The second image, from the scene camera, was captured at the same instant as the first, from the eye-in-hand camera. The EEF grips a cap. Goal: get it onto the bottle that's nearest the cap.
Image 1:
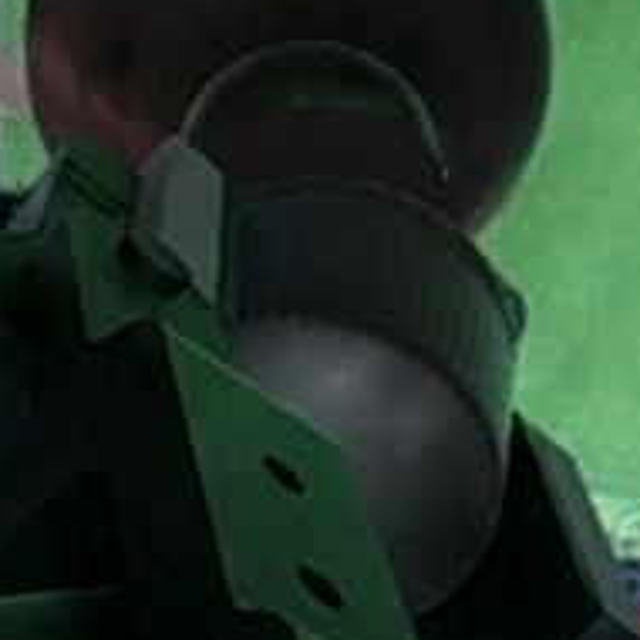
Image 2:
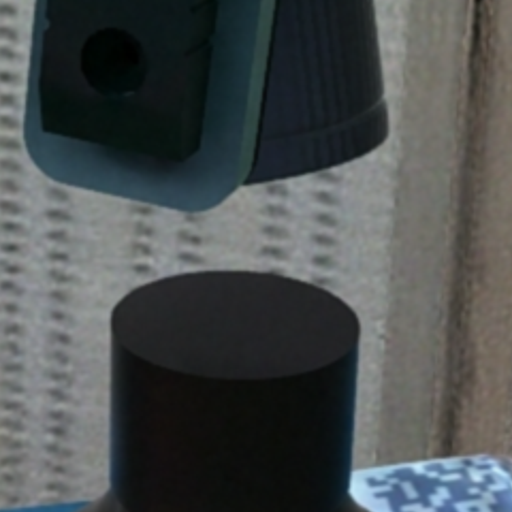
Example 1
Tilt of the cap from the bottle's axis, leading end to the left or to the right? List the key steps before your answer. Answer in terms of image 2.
Leading end at (237, 154)
10 mm back along its center line: (227, 63)
If it were straight, that would be at (242, 65)
The difference has a component of 15.5 px to the left
At about 9.48 px/mm, that's 15.5 / 9.48 = 1.6 mm
Its tail end leans asin(1.6 / 10) = 9° that way, so its leading end points to the right
Final answer: Right

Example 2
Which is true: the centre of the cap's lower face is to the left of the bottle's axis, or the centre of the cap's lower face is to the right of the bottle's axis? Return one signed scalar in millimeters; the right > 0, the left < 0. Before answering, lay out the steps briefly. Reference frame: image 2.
Leading end at (237, 154), bottle at (235, 320)
Gap along the axis ≈ 19.8 mm
Pushed straight on, it lands at (229, 320)
Its miss has a component of 6.1 px to the left
Scale that way ≈ 8.98 px/mm
Offset = 6.1 / 8.98 = 0.7 mm
Final answer: -0.7

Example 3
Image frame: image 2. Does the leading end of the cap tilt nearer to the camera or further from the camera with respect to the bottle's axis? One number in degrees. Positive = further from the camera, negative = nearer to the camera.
-8
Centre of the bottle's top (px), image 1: (319, 241)
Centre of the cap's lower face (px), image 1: (332, 337)
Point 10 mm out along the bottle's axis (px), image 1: (327, 284)
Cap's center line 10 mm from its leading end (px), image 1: (318, 400)
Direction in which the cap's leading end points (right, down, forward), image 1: [0.10, -0.53, 0.84]
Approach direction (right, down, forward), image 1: [-0.09, -0.45, 0.89]
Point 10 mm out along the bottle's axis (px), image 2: (239, 238)
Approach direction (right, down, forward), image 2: [-0.06, 0.92, 0.39]
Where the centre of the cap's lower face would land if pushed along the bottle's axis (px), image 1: (316, 247)
